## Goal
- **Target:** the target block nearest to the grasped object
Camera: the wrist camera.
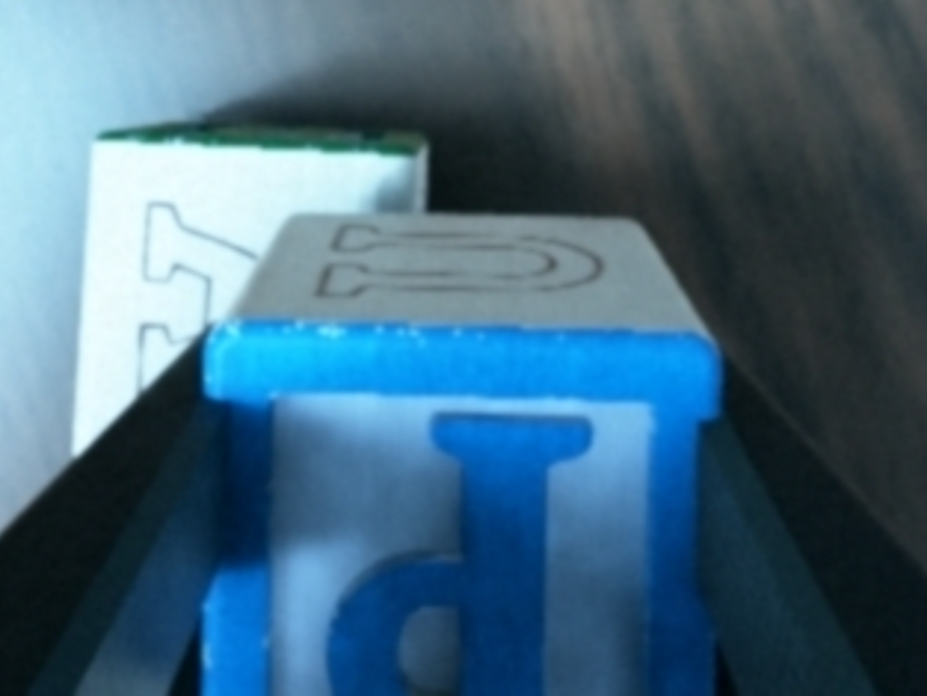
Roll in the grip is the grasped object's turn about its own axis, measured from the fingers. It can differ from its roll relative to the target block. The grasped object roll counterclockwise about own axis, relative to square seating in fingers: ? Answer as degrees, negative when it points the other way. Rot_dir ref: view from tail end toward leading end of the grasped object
1

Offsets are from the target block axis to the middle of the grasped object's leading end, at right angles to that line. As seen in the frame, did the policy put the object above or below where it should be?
Below

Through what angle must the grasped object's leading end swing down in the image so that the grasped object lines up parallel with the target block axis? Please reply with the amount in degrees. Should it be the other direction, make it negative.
7

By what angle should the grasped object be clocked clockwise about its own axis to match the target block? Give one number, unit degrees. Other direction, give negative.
1

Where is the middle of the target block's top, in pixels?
(242, 308)

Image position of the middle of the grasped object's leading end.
(458, 393)

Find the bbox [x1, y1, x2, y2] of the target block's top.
[68, 130, 416, 492]

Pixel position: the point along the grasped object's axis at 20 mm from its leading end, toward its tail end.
(458, 503)

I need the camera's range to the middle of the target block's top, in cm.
11.6 cm

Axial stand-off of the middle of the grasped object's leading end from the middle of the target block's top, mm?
Can't tell exactly from nearly end-on: about 0 to 11 mm. A side view would help.

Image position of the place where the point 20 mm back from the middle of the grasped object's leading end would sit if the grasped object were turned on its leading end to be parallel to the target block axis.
(456, 469)

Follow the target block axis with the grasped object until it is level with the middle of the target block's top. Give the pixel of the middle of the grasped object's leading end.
(458, 371)

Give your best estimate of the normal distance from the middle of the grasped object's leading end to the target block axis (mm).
20.3 mm
